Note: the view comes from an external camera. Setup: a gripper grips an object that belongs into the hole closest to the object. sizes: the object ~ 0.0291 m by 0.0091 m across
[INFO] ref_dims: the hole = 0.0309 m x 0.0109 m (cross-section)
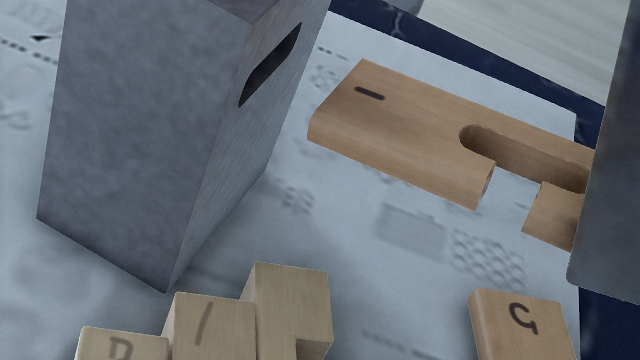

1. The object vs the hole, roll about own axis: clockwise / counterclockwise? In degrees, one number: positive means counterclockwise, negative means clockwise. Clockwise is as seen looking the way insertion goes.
2
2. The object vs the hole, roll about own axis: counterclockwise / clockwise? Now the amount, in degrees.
counterclockwise, 2°
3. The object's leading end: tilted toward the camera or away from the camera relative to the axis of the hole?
away
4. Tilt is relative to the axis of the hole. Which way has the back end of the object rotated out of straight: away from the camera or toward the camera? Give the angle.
Toward the camera, 8°
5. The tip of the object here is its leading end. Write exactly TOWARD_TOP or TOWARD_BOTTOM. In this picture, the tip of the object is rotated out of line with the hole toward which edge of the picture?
TOWARD_BOTTOM
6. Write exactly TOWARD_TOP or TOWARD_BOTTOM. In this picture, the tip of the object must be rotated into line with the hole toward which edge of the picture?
TOWARD_TOP
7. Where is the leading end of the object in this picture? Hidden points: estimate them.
[335, 97]
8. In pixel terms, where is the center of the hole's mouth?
[271, 63]
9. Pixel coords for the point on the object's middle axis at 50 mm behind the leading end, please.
[541, 182]
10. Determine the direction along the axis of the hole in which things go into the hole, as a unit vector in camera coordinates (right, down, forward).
[-0.87, -0.49, 0.09]
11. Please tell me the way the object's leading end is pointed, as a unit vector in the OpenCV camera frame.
[-0.89, -0.39, 0.24]
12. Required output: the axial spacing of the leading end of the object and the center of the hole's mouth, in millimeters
17 mm
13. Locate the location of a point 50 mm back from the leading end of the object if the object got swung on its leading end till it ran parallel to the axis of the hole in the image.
[528, 203]
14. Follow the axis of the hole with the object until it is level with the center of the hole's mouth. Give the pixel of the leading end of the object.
[271, 62]
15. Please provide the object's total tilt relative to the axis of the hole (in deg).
10°
